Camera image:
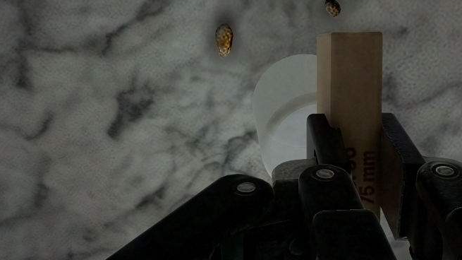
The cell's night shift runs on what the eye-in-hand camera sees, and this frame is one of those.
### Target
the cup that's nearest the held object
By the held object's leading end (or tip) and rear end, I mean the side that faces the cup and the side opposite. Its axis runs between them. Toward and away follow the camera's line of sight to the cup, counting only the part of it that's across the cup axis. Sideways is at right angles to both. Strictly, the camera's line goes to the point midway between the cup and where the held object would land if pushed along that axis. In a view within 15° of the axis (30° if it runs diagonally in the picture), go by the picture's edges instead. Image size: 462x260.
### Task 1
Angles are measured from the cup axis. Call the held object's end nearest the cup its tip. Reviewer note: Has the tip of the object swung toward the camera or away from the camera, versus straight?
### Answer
The tip has swung 16° away from the camera.

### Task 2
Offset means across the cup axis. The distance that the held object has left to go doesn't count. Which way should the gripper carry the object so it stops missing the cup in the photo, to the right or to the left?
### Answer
It should carry it to the left.

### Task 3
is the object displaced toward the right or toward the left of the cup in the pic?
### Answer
toward the right

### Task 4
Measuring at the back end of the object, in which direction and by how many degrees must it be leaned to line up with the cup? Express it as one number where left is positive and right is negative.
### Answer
+6°

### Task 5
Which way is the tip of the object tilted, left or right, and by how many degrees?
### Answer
Left, 6 degrees

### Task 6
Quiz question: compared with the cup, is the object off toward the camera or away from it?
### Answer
Toward it

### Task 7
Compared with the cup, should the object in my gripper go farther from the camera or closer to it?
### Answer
It should go farther from the camera.
